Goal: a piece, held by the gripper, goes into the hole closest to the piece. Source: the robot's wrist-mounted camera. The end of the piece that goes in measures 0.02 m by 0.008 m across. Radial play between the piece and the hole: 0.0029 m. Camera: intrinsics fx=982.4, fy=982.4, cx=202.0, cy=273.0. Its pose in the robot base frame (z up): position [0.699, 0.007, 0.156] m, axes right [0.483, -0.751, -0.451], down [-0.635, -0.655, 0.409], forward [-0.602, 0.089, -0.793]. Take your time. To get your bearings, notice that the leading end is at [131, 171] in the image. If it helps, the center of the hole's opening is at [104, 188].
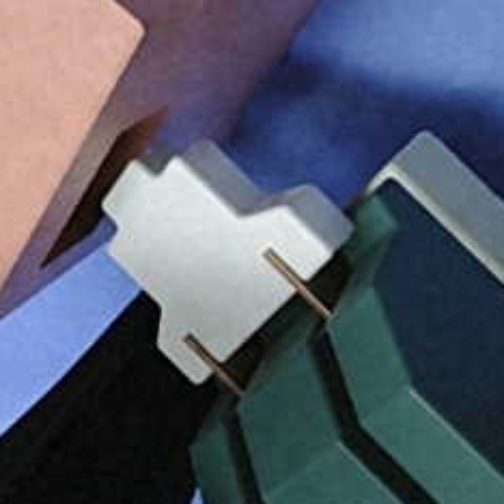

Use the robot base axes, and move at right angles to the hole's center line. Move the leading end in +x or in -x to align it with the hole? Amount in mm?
-x, 3.2 mm
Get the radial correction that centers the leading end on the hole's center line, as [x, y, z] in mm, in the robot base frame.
[-3.2, 0.0, 2.2]
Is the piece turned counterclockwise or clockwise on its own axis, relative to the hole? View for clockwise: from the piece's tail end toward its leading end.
Counterclockwise
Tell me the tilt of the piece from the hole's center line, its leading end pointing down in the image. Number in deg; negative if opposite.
-3.8
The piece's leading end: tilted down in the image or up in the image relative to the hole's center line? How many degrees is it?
Up, 3.8°
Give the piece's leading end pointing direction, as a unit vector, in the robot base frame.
[0.07, 1.00, -0.02]
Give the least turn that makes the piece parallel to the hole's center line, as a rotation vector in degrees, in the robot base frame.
[1, 0, 4]
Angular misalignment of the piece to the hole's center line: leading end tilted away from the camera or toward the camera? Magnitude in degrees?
Toward, 1.4°
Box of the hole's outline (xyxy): [36, 100, 175, 272]
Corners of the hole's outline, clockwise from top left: [118, 133], [175, 100], [93, 232], [36, 272]
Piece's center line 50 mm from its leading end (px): [407, 446]
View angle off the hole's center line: 77.4°
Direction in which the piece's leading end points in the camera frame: [-0.71, -0.70, 0.06]
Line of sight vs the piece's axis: 79.3°
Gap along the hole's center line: 1.3 mm
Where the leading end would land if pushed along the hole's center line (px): [124, 165]
